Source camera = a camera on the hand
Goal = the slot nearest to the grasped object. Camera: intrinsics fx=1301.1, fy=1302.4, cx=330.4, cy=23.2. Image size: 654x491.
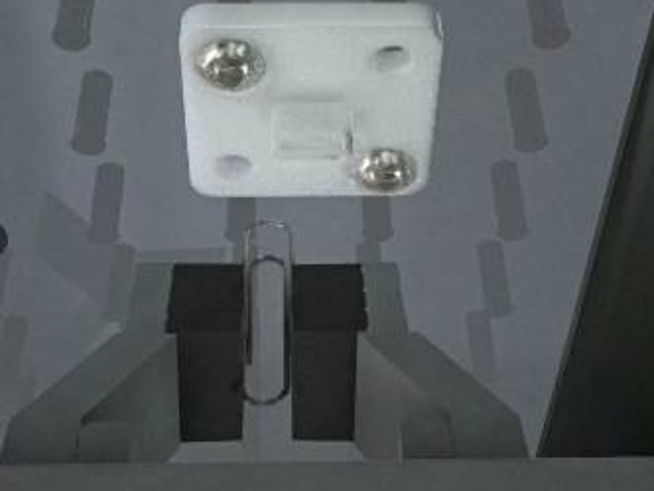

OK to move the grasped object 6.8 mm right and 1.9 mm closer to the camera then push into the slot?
No. Swing the grasped object's tail end 9° farther from the camera, pivoting on its leading end. Then make that move, and slide it straight in.

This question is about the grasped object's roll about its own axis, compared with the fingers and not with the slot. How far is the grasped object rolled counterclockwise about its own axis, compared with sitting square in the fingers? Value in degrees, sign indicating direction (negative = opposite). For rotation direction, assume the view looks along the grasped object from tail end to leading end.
1

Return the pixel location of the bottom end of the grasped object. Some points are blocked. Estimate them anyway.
(268, 219)

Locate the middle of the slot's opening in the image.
(312, 146)

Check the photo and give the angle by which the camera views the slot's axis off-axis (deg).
49°

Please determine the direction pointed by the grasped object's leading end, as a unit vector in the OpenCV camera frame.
[-0.04, -0.56, 0.82]

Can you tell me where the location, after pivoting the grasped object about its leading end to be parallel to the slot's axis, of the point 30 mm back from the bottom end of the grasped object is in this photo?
(267, 399)

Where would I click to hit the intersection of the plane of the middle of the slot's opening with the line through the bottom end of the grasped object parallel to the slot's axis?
(269, 155)
